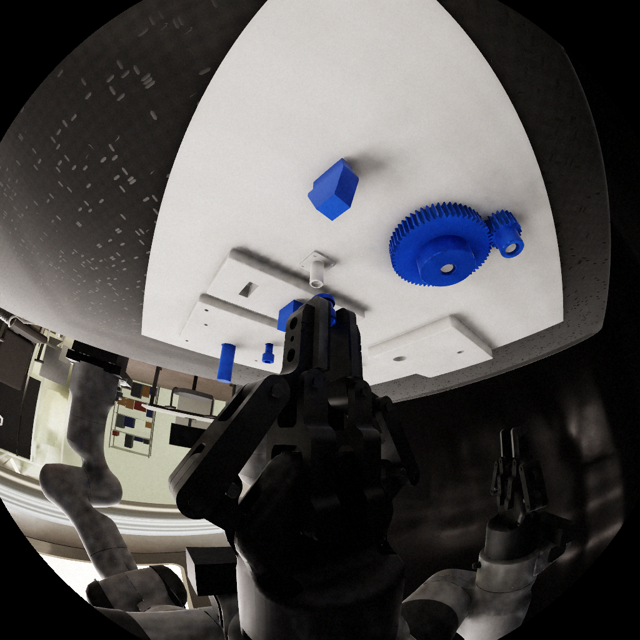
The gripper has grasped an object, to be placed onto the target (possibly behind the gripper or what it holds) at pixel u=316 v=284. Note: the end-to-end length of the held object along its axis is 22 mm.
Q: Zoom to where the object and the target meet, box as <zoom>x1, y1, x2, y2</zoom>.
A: <zoom>270, 230, 370, 330</zoom>
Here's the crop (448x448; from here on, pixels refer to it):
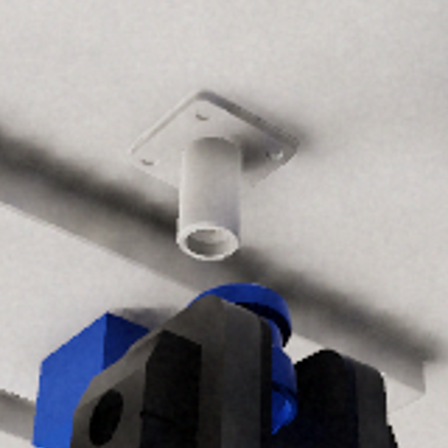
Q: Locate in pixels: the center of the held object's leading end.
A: [235, 316]
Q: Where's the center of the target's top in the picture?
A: [208, 243]
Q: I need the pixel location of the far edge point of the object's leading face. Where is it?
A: [234, 349]
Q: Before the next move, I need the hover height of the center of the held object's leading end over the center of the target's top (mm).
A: 12
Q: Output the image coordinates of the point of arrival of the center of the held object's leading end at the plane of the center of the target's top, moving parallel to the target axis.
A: [237, 235]
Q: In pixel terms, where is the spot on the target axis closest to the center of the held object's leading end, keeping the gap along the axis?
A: [206, 323]
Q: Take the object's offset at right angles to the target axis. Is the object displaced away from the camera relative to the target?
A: No
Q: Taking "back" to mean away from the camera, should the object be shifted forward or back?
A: back
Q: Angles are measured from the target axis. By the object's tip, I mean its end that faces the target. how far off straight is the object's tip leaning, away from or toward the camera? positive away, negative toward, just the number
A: +7.3°
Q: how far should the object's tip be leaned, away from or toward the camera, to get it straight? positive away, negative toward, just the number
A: -7.3°
